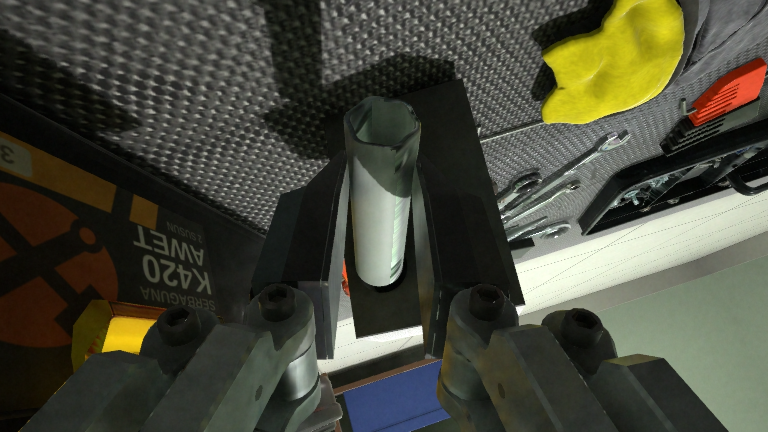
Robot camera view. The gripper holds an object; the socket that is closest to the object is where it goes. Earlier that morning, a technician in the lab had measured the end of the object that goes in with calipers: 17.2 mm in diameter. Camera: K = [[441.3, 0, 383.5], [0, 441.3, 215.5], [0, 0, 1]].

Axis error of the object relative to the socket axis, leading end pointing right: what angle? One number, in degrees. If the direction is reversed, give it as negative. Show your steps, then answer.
Leading end at [379, 265]
50 mm back along its center line: [380, 181]
If it were straight, that would be at [334, 231]
The difference has a component of 42.1 px right
At about 3.59 px/mm, that's 42.1 / 3.59 = 11.7 mm
Its rear end leans asin(11.7 / 50) = 14° that way, so its leading end points left
Final answer: -14
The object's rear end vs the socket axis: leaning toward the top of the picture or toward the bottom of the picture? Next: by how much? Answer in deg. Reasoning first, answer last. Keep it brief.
Leading end at [379, 265]
50 mm back along its center line: [380, 181]
If it were straight, that would be at [334, 231]
The difference has a component of 50.7 px toward the top of the picture
At about 3.54 px/mm, that's 50.7 / 3.54 = 14.3 mm
Its rear end leans asin(14.3 / 50) = 17° that way, so its leading end points toward the bottom of the picture
Final answer: Up, 17°
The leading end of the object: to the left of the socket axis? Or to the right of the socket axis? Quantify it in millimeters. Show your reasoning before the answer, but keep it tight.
Leading end at [379, 265], socket at [382, 267]
Gap along the axis ≈ 5.3 mm
Pushed straight in, it lands at [382, 268]
Its miss has a component of 0.1 px left
Scale that way ≈ 2.57 px/mm
Offset = 0.1 / 2.57 = 0.0 mm
Final answer: 0.0 mm
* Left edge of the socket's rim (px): [358, 268]
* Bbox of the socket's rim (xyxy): [358, 242, 407, 292]
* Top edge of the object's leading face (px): [379, 245]
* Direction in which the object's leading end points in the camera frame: [-0.02, 0.56, 0.83]
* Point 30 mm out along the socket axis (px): [360, 250]
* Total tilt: 22°
